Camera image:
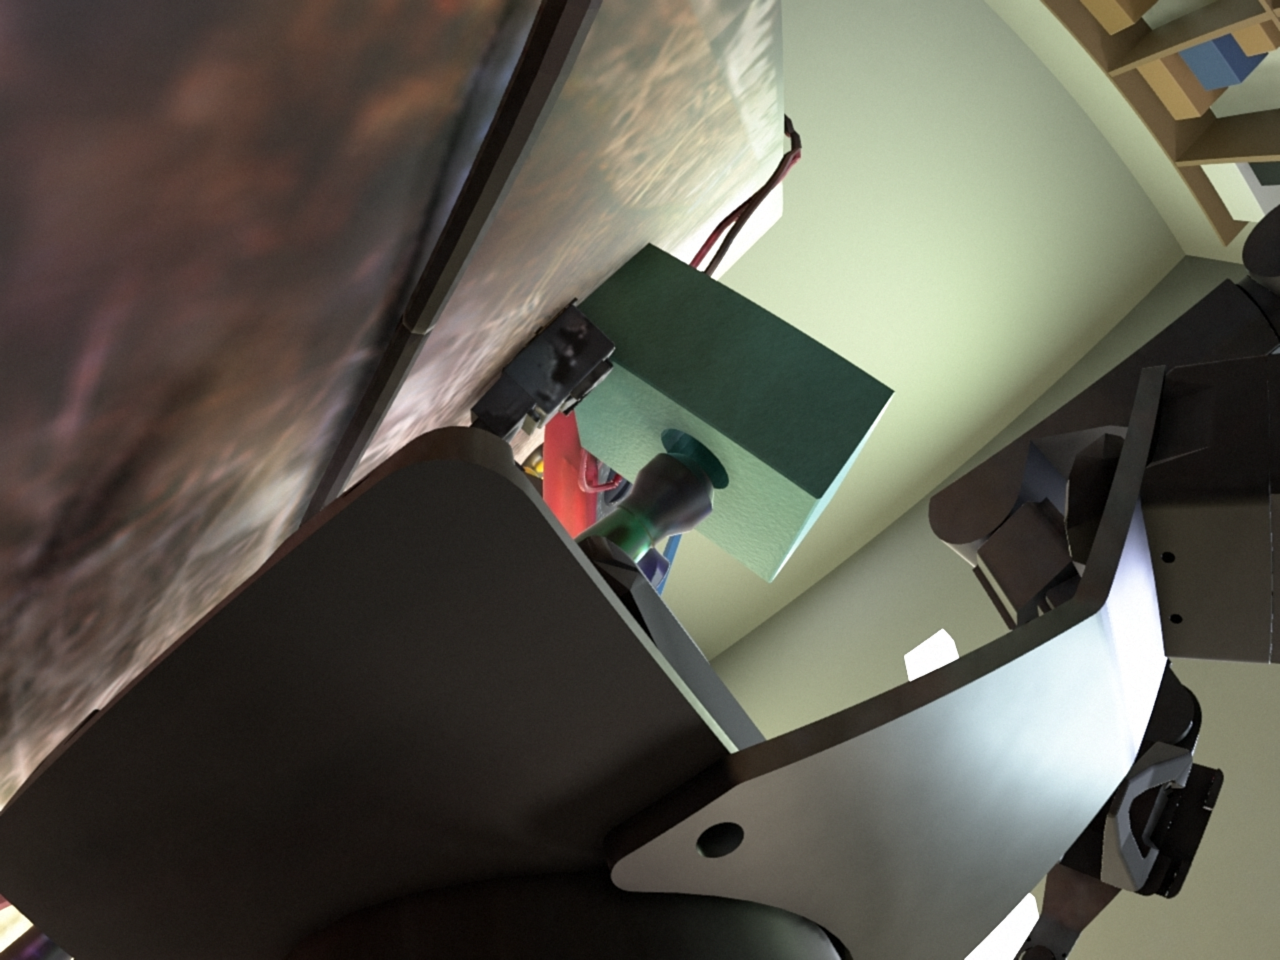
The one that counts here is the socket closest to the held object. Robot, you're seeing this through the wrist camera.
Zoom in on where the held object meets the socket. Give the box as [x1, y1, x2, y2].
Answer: [580, 430, 780, 630]
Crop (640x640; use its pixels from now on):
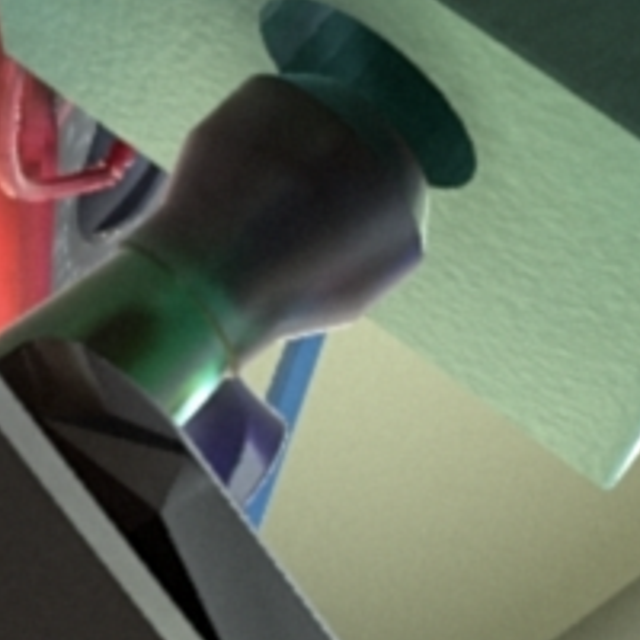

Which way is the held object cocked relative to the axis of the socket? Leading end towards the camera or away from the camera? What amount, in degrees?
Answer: 0°

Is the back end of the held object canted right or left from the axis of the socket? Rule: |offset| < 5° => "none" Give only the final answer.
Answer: left

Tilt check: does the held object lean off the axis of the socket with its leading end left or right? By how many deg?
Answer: 8° right

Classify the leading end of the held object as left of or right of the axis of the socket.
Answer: right

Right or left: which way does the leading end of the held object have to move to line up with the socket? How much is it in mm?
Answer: 2.5 mm left
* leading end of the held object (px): (365, 146)
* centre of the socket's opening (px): (366, 94)
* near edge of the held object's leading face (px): (392, 115)
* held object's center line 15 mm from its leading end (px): (222, 270)
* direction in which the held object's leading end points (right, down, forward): [0.73, -0.61, 0.31]
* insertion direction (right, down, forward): [0.63, -0.71, 0.32]
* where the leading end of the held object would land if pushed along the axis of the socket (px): (390, 115)
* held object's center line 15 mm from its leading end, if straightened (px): (242, 290)
